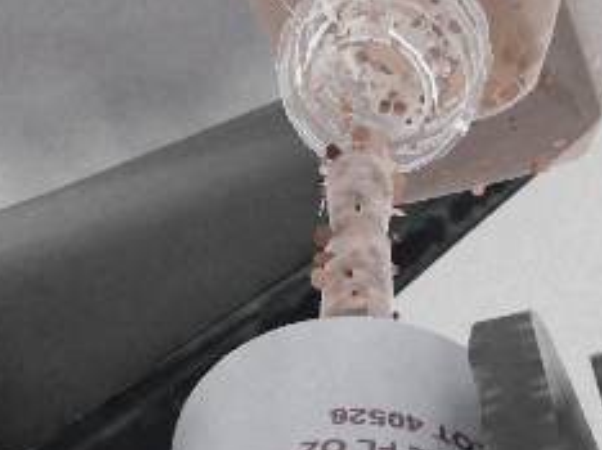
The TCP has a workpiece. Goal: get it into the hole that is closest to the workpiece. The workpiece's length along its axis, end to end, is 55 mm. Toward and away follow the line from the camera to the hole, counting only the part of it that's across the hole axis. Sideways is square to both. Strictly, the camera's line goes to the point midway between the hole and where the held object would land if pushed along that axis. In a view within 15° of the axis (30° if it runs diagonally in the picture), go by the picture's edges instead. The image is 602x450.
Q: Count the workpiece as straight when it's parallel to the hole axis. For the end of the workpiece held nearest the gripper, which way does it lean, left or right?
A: right
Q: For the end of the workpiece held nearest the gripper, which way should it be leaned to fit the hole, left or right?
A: left
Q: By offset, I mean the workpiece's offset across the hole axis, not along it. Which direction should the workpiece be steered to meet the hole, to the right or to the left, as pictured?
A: It should be steered to the left.
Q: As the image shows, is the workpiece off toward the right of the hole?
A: Yes
